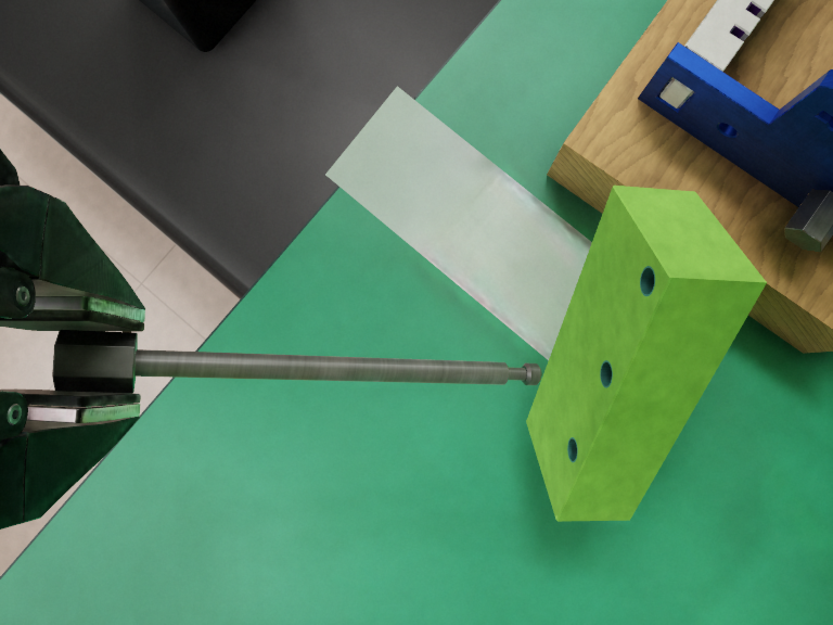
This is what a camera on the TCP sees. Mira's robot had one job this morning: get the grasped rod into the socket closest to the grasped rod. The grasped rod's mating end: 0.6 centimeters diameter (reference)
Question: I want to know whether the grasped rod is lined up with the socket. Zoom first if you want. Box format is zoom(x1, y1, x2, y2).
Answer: zoom(420, 270, 640, 490)
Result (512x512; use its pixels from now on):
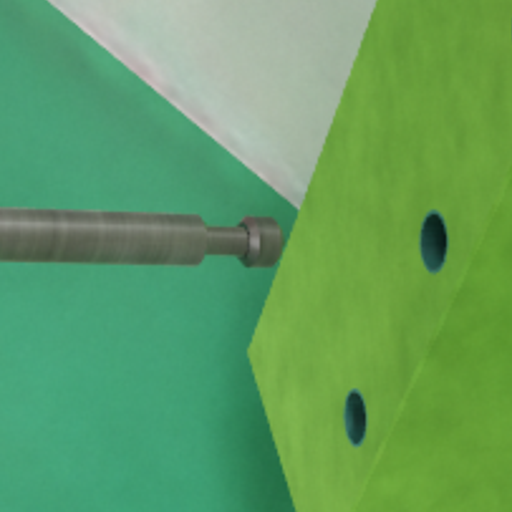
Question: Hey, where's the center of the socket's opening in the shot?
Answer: (433, 241)
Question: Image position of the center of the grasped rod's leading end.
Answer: (274, 242)
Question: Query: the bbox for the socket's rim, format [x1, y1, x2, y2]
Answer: [421, 213, 446, 270]
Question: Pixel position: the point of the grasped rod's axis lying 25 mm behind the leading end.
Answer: (74, 236)
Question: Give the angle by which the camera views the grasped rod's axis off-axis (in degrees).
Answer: 62°
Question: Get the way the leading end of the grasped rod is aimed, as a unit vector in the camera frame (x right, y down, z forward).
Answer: [0.95, 0.05, 0.32]
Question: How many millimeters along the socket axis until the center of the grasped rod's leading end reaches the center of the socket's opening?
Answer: 19.0 mm
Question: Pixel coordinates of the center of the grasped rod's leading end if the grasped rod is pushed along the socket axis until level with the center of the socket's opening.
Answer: (427, 246)
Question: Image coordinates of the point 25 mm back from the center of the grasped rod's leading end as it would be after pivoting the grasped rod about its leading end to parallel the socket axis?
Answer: (65, 237)
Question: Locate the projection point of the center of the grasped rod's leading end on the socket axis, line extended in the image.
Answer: (279, 237)
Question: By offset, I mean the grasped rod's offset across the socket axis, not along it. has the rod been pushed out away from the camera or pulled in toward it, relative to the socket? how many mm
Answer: pushed out away from the camera, 1.5 mm
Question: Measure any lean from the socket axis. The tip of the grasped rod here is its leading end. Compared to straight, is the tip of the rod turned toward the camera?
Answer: No
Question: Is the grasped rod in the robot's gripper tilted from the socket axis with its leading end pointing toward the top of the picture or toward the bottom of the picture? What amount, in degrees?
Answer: 0°
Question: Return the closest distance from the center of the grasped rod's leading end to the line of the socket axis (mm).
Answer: 1.6 mm
